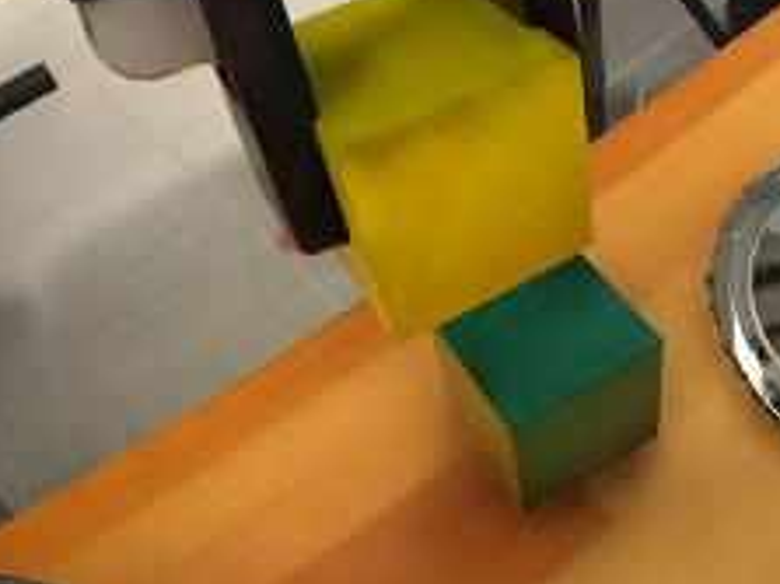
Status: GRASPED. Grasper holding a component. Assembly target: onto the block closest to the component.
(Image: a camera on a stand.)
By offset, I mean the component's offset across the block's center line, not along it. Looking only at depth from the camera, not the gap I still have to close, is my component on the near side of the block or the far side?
It's on the near side.
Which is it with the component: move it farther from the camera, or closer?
Move it farther from the camera, 6.2 mm.
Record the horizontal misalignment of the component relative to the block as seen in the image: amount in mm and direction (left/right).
12.1 mm left
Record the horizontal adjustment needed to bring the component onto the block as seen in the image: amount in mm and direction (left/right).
12.1 mm right
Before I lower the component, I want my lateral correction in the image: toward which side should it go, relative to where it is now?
The right.
